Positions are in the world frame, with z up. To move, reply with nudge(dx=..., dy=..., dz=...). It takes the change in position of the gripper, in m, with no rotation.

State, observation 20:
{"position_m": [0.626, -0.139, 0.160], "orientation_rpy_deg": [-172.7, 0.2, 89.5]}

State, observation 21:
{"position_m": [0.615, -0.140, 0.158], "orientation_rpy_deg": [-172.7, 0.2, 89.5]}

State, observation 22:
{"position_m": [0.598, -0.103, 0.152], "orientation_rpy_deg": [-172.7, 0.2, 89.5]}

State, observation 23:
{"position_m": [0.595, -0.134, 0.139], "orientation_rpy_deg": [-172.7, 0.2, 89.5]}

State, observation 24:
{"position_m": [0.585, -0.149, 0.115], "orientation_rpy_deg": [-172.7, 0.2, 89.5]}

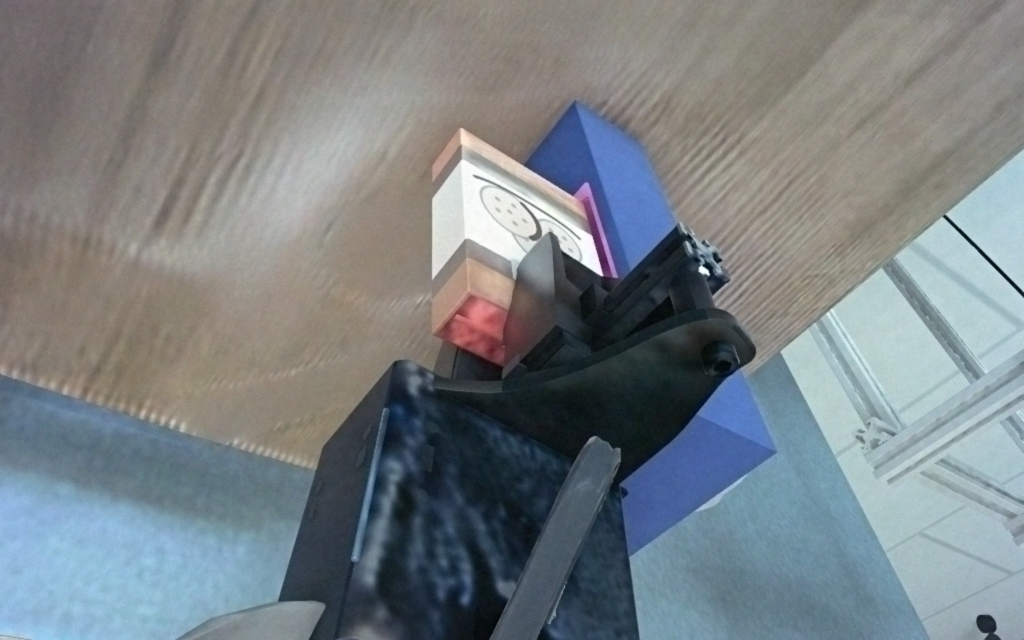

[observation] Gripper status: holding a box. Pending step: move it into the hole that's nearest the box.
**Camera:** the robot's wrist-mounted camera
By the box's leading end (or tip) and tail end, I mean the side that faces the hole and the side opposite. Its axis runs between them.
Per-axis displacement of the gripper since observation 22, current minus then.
[-0.013, -0.046, -0.037]
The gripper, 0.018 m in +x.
nudge(dx=0.018, dy=0.000, dz=0.000)
